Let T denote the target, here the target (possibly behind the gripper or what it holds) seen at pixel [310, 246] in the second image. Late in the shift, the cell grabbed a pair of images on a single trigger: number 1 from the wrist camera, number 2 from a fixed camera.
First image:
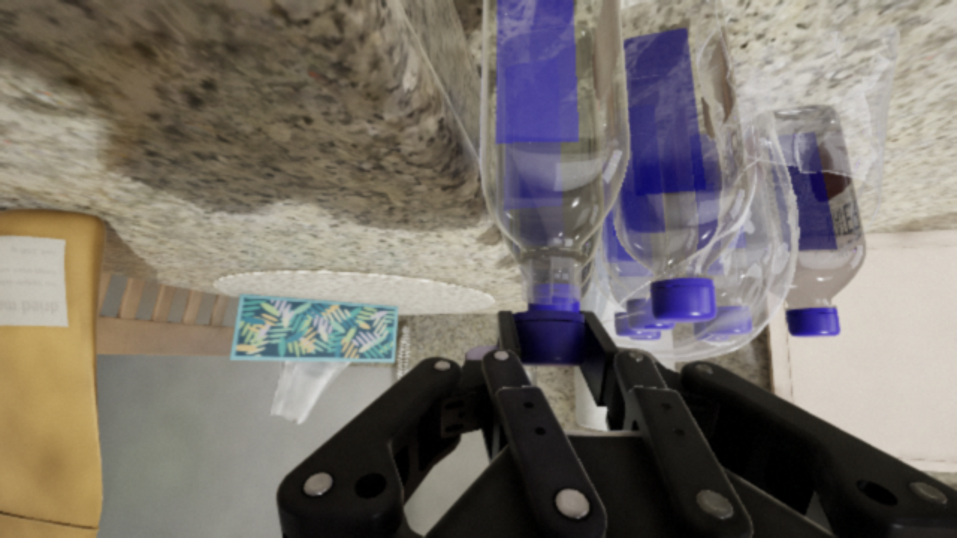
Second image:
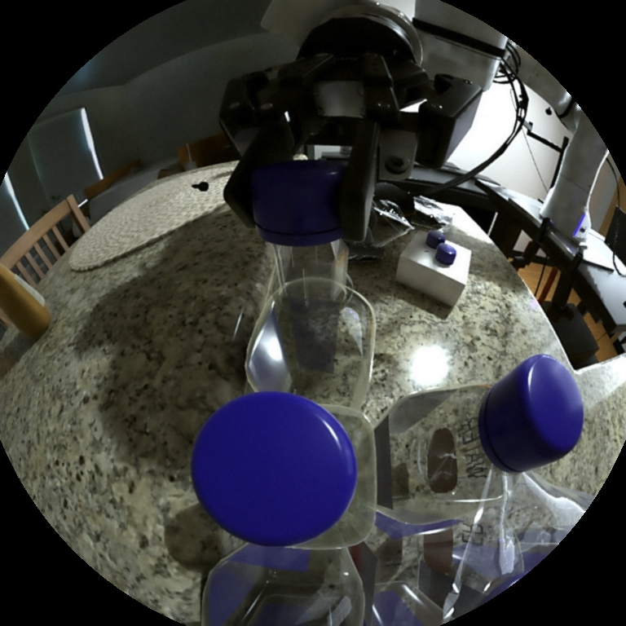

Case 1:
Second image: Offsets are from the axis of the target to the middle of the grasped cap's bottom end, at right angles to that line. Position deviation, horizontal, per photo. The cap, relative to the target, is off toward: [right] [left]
Left
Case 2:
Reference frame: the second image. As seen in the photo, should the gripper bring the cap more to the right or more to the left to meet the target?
It should bring it more to the right.
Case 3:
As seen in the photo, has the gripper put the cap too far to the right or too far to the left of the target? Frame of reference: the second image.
It has put it too far to the left.
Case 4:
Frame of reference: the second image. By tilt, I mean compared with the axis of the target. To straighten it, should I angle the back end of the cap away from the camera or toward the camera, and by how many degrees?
Toward the camera, 3 degrees
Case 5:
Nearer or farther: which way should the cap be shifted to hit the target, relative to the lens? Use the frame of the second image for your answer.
Nearer
